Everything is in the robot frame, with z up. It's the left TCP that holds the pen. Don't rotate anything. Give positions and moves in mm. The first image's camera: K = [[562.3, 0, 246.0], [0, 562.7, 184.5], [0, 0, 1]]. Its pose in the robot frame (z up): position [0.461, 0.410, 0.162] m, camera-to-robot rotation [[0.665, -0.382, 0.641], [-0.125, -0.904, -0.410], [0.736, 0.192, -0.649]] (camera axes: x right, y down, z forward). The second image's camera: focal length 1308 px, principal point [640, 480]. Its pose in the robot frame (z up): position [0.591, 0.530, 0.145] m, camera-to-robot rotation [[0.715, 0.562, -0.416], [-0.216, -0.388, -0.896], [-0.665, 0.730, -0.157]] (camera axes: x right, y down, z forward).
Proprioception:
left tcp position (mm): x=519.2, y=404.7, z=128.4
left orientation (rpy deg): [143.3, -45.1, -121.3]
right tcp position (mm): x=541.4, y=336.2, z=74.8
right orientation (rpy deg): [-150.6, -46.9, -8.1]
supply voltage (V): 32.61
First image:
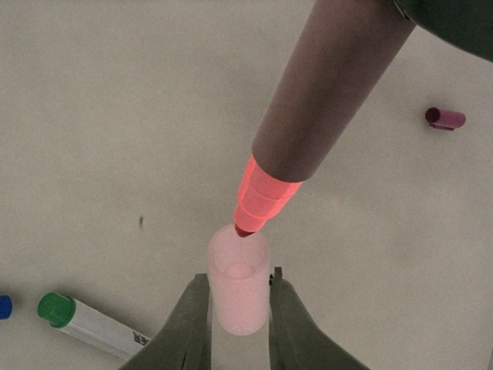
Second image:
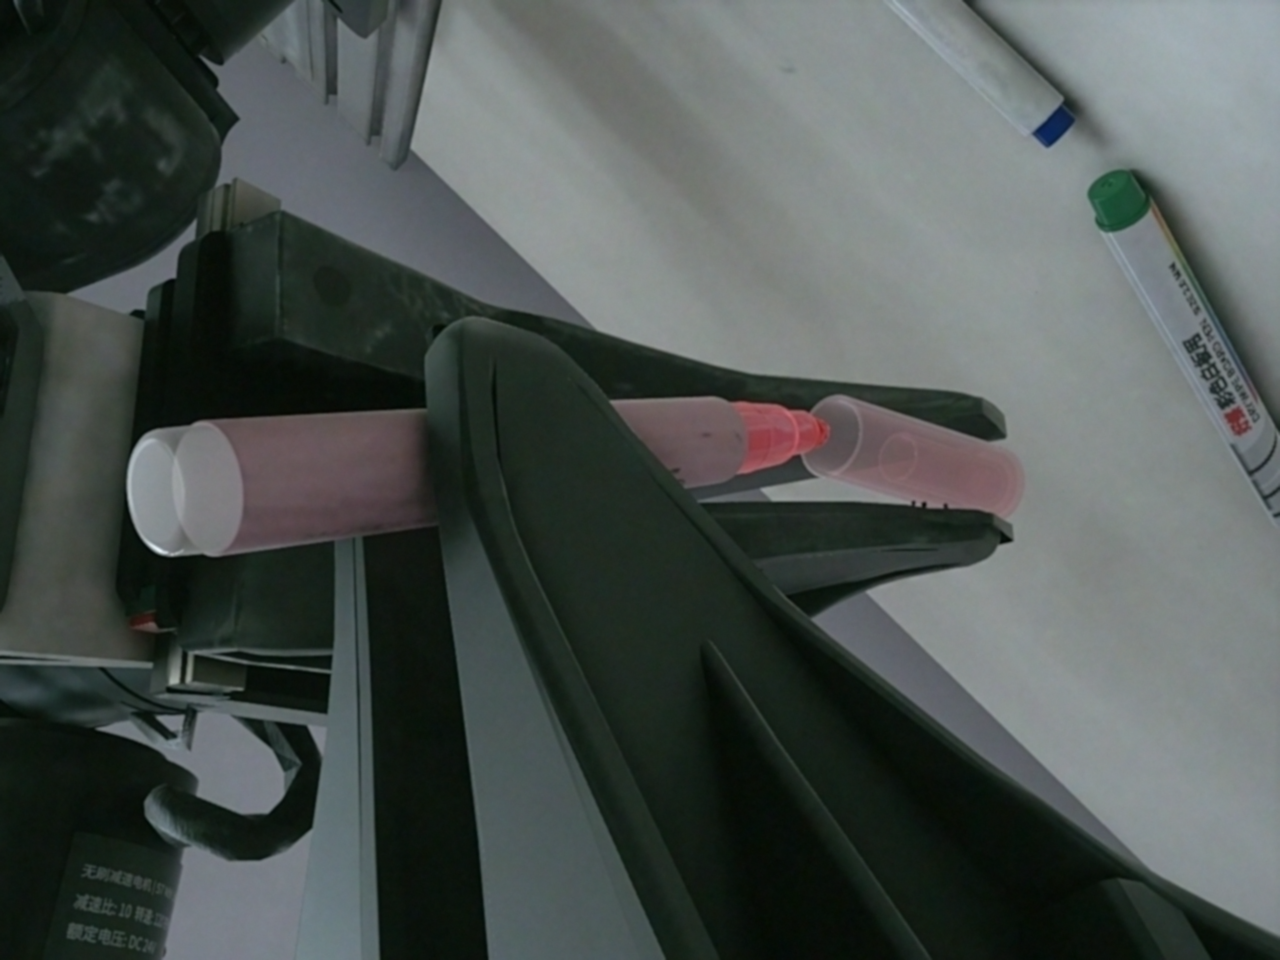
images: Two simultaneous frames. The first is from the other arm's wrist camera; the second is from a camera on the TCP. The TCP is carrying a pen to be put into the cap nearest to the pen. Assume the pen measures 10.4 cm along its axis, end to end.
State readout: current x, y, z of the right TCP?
x=541.4, y=336.2, z=74.8
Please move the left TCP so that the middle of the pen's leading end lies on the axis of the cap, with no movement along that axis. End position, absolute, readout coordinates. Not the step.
x=517.4, y=403.5, z=128.9
